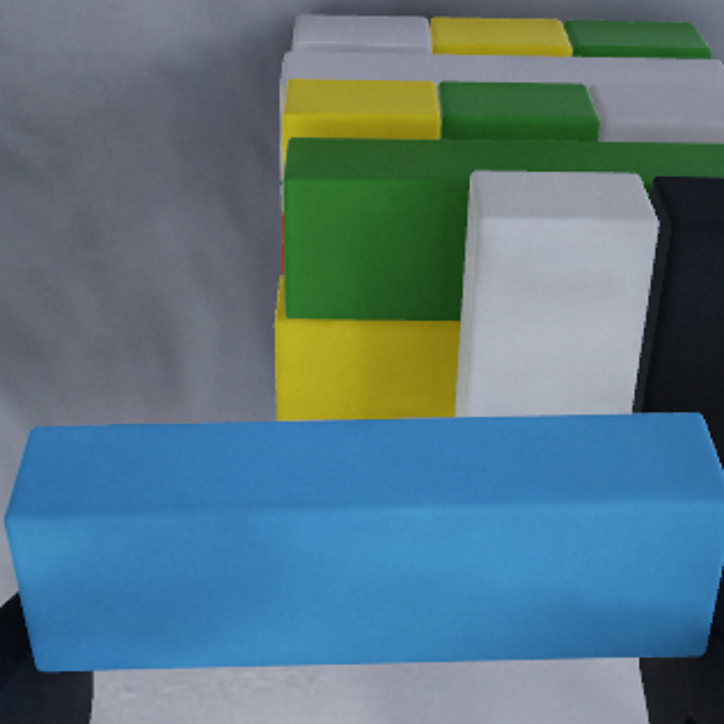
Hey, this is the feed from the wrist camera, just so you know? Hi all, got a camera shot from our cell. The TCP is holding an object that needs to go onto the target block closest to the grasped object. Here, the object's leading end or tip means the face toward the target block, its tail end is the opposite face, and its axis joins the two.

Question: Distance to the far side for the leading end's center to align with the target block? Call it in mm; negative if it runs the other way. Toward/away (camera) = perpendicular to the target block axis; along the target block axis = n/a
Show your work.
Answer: Leading end at (368, 494), target block at (365, 388)
Gap along the axis ≈ 31.6 mm
Pushed straight on, it lands at (367, 288)
Its miss has a component of 100.2 px to the near side
Scale that way ≈ 8.15 px/mm
Offset = 100.2 / 8.15 = 12.3 mm
=> 12.3
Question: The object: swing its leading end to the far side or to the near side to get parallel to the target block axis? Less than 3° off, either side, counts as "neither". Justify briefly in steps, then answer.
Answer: If it were straight, the object would be seen about 40° from end-on
It's seen about 44° from end-on
Its tail end leans 44 - 40 = 4° to the far side, so its leading end points to the near side
=> far side
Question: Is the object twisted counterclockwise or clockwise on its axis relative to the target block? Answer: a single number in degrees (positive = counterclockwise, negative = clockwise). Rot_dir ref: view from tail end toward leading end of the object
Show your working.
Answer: Across its leading end, its midline runs from (44, 501) to (689, 487)
Matched to the target block, that would run from (43, 498) to (688, 490)
So it's rolled about 1° counterclockwise
=> 1
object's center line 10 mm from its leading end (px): (371, 591)
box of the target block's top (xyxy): [270, 320, 461, 452]
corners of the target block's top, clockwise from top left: (270, 320), (461, 321), (455, 452), (275, 451)
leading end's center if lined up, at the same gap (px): (366, 608)
